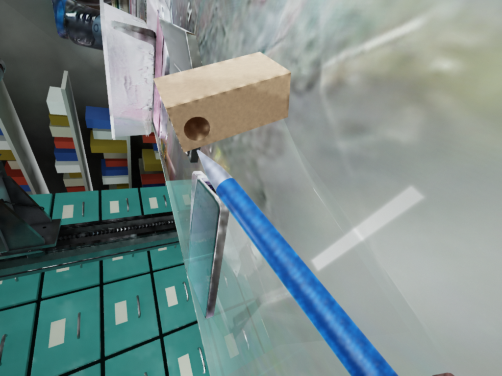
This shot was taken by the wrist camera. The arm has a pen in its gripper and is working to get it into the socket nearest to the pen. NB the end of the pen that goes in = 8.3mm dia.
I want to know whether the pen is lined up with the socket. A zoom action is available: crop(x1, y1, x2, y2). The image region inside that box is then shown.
crop(140, 70, 290, 220)
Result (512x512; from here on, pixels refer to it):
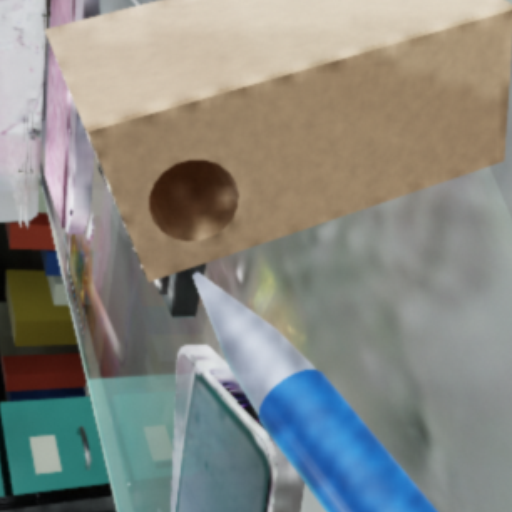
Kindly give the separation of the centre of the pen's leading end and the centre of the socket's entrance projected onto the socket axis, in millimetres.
21.5 mm
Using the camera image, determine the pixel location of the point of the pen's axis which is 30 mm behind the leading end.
(335, 453)
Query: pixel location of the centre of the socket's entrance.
(195, 202)
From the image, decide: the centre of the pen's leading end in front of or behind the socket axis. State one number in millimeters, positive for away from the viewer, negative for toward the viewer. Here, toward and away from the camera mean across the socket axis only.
-4.9
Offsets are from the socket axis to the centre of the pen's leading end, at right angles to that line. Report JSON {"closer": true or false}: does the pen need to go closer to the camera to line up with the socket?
{"closer": false}
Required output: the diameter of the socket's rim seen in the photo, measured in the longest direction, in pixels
91 px
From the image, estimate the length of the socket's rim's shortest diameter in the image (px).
80 px
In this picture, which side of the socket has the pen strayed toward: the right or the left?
It has strayed toward the left.
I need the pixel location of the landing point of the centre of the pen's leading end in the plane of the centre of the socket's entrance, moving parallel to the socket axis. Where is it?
(153, 186)
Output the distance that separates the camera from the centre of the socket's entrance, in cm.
11.2 cm
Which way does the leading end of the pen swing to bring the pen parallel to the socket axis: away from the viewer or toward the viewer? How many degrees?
away, 8°
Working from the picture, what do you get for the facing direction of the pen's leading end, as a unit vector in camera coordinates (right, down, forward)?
[-0.58, -0.67, 0.46]
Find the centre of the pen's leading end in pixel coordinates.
(196, 275)
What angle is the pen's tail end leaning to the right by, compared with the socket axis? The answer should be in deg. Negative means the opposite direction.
+9
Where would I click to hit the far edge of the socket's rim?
(212, 236)
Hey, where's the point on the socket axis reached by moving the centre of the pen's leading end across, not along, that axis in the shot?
(242, 289)
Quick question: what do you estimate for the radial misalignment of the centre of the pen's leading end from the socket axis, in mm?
6.4 mm
